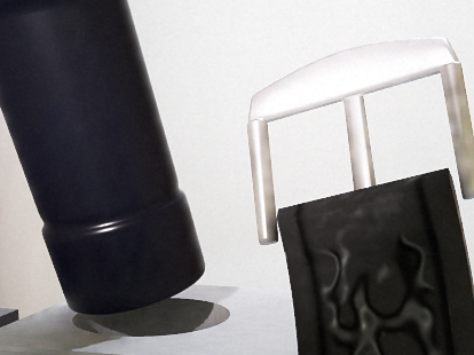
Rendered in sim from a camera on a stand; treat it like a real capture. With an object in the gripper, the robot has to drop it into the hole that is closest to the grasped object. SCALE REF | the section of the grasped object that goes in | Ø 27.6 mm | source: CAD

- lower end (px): (138, 285)
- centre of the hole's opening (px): (153, 315)
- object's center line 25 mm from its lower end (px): (100, 165)
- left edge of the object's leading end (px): (68, 304)
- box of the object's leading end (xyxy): [68, 258, 206, 316]
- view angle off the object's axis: 71 deg
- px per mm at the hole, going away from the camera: 1.3
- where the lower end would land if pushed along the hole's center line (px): (139, 308)

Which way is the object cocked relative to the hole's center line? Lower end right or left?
right

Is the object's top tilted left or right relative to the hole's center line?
left

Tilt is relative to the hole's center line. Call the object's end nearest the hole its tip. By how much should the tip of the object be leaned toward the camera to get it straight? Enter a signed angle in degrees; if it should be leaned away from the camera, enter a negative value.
7°

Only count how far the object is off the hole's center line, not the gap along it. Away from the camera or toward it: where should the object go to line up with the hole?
Toward it

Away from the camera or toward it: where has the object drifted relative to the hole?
Away from it

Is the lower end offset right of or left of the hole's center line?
left

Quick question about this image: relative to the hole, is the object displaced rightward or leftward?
It's displaced leftward.
